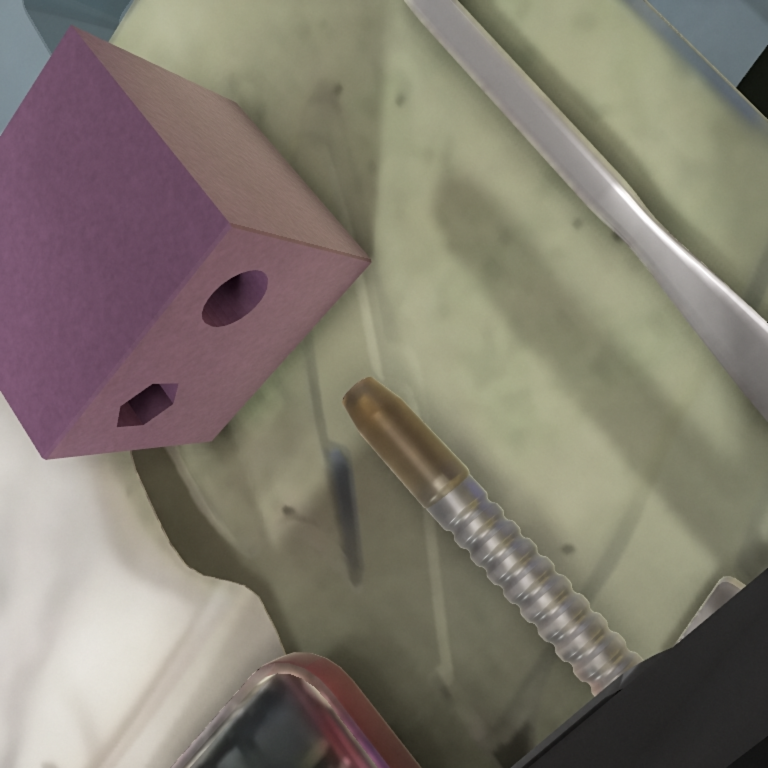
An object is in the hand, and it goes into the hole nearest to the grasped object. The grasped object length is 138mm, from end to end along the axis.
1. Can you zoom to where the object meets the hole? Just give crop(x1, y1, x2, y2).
crop(120, 150, 570, 600)
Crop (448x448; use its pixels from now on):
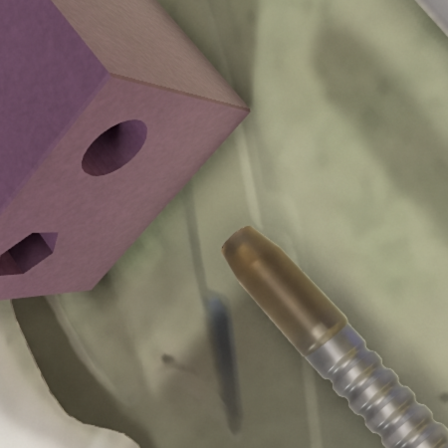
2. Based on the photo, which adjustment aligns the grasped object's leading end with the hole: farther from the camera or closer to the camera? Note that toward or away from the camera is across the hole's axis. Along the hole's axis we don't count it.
closer
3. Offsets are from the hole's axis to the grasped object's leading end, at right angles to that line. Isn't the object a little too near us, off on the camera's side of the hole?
No
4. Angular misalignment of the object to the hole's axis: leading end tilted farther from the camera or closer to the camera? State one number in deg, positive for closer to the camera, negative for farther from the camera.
1
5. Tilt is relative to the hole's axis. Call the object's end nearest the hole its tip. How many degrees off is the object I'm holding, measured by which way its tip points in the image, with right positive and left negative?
-4°
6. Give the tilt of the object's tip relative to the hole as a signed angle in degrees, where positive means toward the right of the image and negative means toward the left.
-4°
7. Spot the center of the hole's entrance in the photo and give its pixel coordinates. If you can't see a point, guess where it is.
(115, 148)
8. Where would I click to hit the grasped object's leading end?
(234, 237)
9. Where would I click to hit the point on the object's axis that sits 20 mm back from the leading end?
(327, 339)
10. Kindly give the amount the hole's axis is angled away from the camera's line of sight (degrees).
62
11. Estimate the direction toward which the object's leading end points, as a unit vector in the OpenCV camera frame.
[-0.65, -0.71, 0.27]
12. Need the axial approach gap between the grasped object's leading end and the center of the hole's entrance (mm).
22.3
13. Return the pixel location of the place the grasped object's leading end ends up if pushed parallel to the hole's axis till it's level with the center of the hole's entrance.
(149, 130)
